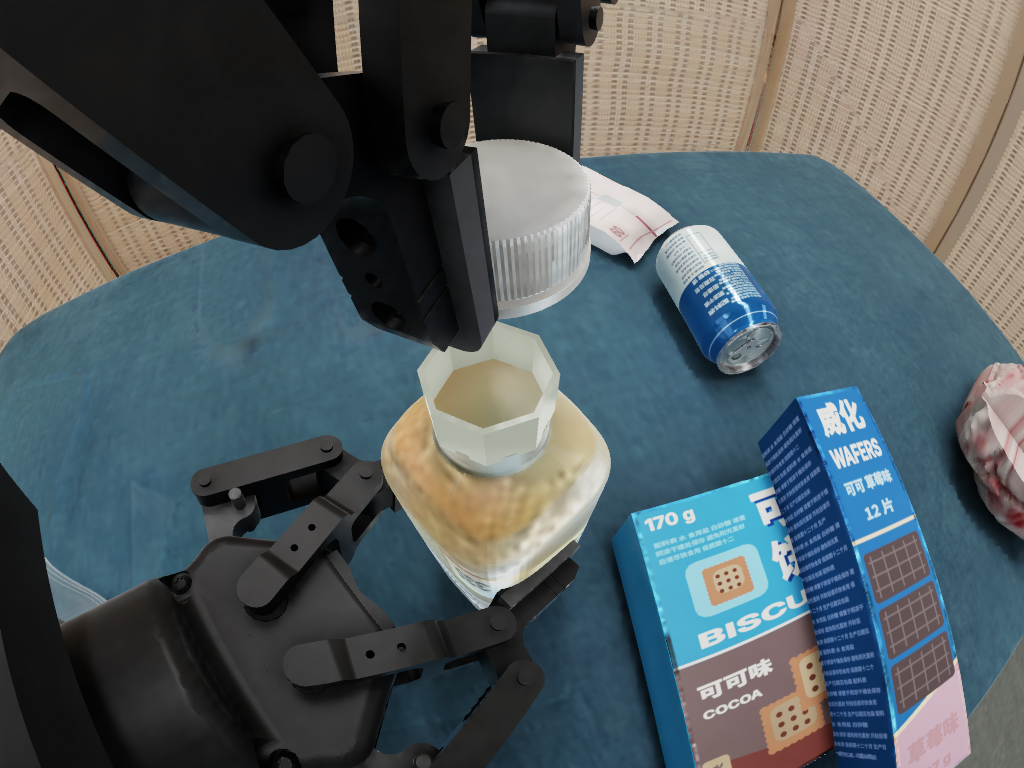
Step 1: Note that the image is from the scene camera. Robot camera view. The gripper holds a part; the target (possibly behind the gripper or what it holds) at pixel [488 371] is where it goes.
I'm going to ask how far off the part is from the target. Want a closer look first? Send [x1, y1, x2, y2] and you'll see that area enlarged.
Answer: [280, 70, 710, 500]
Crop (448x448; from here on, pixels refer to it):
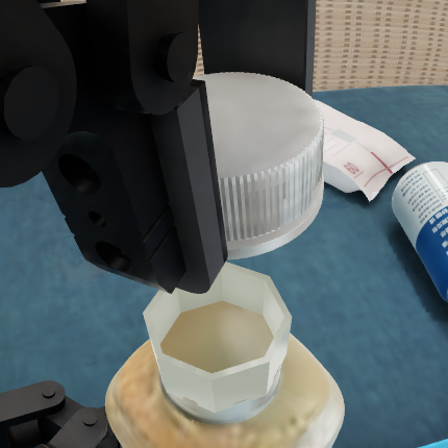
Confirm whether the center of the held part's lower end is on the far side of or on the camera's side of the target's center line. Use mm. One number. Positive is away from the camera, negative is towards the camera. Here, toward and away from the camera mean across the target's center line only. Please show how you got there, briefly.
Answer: Lower end at x=229, y=189, target at x=216, y=313
Gap along the axis ≈ 20.2 mm
Pushed straight on, it lands at x=231, y=259
Its miss has a component of 53.1 px away from the camera
Scale that way ≈ 3.44 px/mm
Offset = 53.1 / 3.44 = 15.4 mm
Answer: 15.4
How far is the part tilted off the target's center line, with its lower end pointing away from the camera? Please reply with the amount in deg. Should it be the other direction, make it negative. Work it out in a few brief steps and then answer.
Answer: Lower end at x=229, y=189
10 mm back along its center line: x=225, y=150
If it were straight, that would be at x=228, y=147
The difference has a component of 2.1 px towards the camera
At about 2.83 px/mm, that's 2.1 / 2.83 = 0.7 mm
Its tail end leans asin(0.7 / 10) = 4° that way, so its lower end points away from the camera
Answer: 4
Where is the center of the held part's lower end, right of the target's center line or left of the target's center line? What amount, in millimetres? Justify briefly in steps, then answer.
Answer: Lower end at x=229, y=189, target at x=216, y=313
Gap along the axis ≈ 20.2 mm
Pushed straight on, it lands at x=231, y=259
Its miss has a component of 16.9 px right
Scale that way ≈ 4.57 px/mm
Offset = 16.9 / 4.57 = 3.7 mm
Answer: right, 3.7 mm
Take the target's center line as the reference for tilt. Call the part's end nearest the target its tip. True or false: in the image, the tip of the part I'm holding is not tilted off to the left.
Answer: True
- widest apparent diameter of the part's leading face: 185 px
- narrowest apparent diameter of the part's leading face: 122 px
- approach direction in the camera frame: [0.00, 0.59, 0.81]
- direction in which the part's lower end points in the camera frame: [0.06, 0.52, 0.85]
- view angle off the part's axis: 48°
